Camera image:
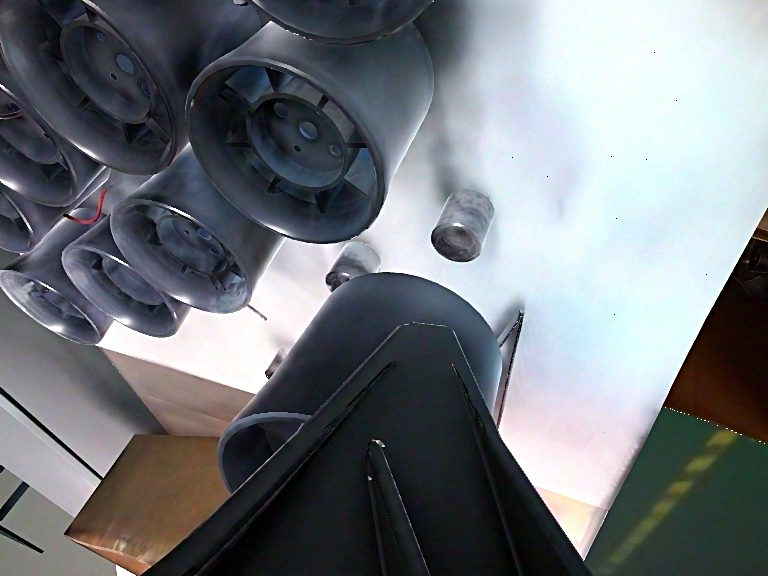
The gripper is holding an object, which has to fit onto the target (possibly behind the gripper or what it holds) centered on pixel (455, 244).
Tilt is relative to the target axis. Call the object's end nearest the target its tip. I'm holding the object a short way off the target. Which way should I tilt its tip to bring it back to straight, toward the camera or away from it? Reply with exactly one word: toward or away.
toward
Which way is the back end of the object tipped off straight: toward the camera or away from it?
The back end is tipped toward the camera.
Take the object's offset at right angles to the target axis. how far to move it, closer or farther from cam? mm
farther, 5 mm
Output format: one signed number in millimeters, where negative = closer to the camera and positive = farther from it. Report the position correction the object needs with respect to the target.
5
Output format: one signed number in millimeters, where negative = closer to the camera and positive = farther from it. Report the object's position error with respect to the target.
-5
